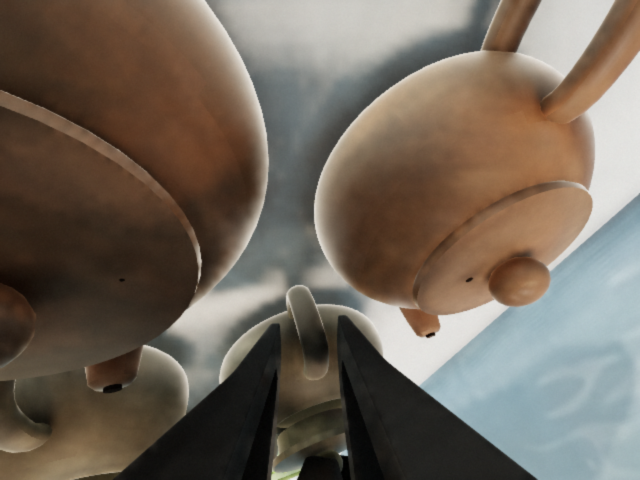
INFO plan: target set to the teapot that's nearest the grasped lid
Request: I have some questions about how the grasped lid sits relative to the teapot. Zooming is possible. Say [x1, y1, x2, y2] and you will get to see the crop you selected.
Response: [220, 290, 410, 480]
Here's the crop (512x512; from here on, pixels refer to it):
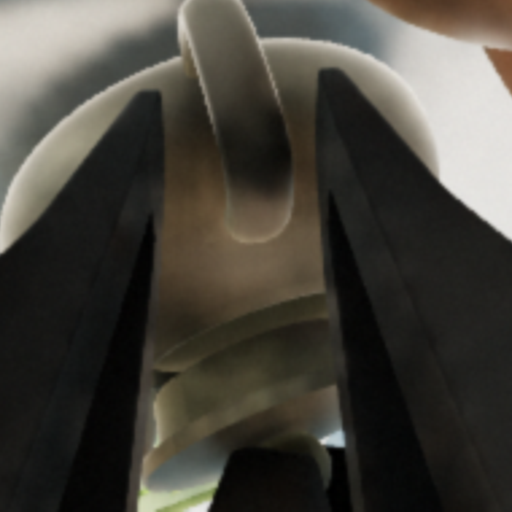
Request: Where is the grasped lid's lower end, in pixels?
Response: (257,364)
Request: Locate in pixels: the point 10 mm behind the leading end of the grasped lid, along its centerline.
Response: (276,431)
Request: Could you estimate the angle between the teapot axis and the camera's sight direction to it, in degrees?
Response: 77.4 degrees
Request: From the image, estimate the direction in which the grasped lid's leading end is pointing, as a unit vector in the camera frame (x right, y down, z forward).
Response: [-0.32, -0.68, 0.66]
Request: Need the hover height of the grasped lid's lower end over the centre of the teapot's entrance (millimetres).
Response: 3 mm
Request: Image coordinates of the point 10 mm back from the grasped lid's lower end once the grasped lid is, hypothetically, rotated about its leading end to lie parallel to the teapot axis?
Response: (275,431)
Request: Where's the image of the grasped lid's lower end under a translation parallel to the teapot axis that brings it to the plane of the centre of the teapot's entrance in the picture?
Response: (252,346)
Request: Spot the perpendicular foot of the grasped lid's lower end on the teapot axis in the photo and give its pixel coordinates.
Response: (269,358)
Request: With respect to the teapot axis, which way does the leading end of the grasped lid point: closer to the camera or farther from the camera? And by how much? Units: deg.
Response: farther, 1.1 degrees
